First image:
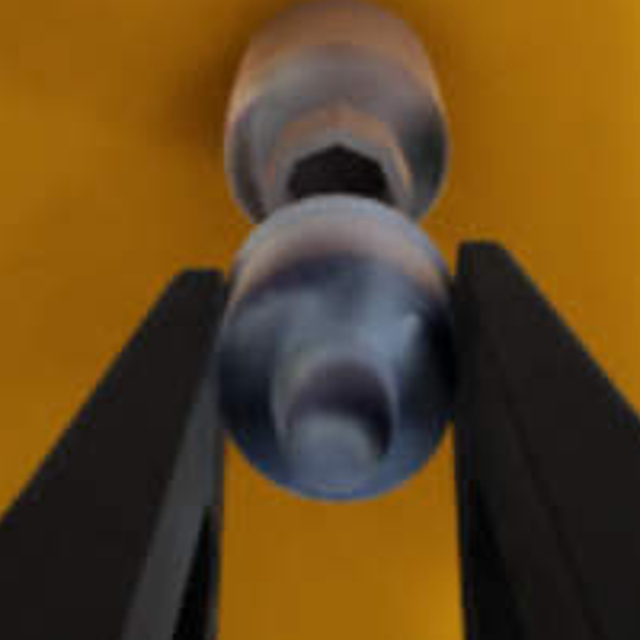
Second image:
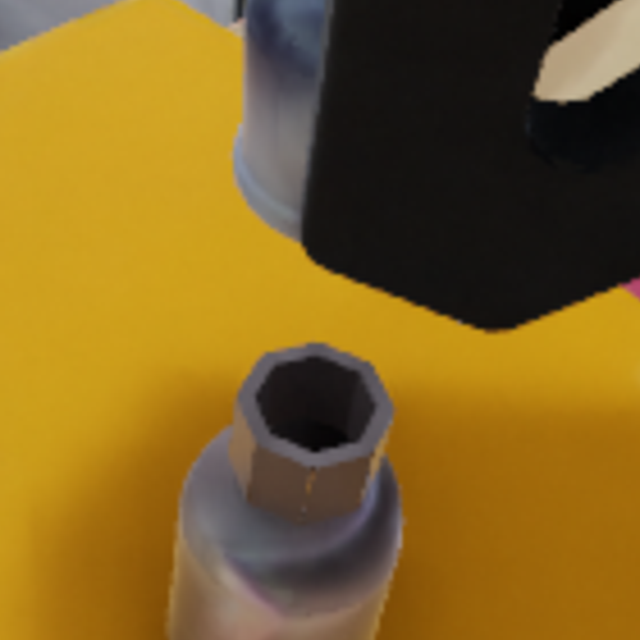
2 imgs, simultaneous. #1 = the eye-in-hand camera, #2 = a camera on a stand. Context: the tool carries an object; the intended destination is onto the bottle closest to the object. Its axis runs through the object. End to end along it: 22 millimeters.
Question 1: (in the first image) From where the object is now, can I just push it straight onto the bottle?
No. Tilt the object's rear end 3° away from the camera, pivoting on its leading end. Then slide it straight on.
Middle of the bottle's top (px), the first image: (337, 201)
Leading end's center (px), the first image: (341, 313)
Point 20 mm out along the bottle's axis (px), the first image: (335, 288)
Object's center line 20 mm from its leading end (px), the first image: (337, 432)
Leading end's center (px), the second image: (362, 170)
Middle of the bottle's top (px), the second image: (315, 401)
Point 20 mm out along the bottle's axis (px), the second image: (349, 215)
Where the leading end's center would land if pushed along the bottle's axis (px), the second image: (320, 398)
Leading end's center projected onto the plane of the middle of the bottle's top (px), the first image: (342, 205)
